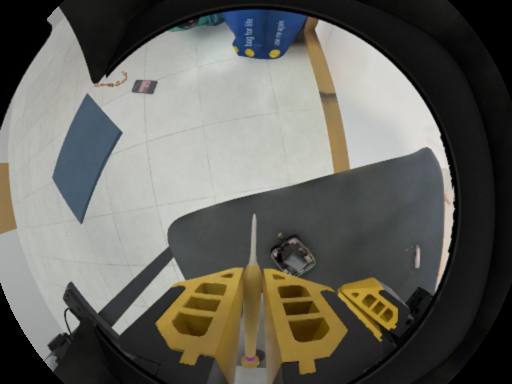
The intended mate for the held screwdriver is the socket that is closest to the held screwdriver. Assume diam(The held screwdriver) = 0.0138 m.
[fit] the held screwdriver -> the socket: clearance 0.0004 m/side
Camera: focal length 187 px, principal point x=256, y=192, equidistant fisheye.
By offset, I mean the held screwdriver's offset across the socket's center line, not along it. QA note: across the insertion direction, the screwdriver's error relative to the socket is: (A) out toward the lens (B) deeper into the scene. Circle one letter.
A

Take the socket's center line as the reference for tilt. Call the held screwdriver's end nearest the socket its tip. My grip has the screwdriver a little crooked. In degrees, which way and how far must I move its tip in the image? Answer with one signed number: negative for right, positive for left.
-9°

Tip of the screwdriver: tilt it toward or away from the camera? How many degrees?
Toward, 6°

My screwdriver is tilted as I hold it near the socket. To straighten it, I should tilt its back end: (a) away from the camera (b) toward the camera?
a

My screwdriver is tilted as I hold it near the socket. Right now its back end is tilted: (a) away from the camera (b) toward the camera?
b

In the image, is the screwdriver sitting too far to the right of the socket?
No
